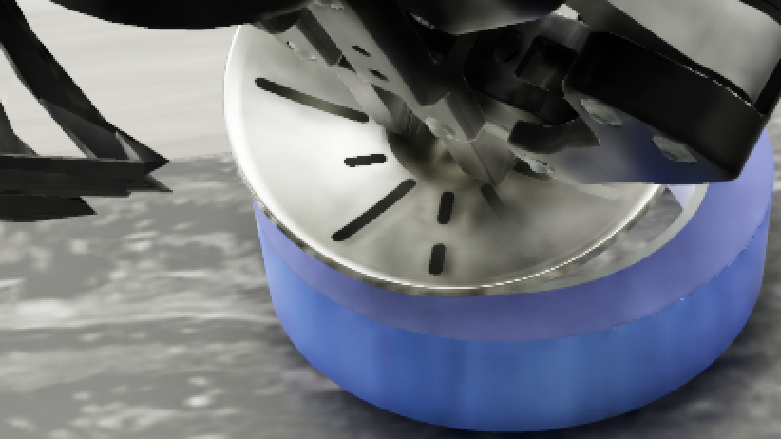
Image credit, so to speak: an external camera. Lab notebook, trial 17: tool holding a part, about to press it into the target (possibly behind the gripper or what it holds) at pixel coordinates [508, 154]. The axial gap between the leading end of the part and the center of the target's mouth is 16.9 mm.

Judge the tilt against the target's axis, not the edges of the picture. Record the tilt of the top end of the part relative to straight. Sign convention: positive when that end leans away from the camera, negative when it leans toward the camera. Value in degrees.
-21.4°
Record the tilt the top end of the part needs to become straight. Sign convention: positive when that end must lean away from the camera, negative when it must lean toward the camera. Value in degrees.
21.4°
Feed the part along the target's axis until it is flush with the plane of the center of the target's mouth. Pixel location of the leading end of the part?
x=464, y=195
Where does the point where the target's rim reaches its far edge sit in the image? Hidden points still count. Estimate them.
x=501, y=43
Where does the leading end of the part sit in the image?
x=460, y=127
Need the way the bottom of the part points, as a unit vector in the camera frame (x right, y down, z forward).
[0.07, 0.40, 0.92]
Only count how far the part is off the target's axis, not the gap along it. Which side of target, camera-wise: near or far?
Near.
